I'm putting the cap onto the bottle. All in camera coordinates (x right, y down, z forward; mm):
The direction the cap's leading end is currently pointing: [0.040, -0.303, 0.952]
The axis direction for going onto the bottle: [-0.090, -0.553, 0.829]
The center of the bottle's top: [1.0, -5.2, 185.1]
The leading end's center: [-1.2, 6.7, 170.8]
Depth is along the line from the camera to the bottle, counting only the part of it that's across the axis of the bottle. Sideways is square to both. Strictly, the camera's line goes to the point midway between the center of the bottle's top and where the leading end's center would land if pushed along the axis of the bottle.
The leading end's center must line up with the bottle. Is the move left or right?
right
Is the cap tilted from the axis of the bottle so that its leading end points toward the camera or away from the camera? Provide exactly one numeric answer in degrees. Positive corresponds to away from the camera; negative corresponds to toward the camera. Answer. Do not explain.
17
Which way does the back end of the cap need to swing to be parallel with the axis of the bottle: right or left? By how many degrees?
right, 5°
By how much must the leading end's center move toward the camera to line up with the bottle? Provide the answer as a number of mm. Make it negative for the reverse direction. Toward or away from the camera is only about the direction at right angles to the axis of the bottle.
1
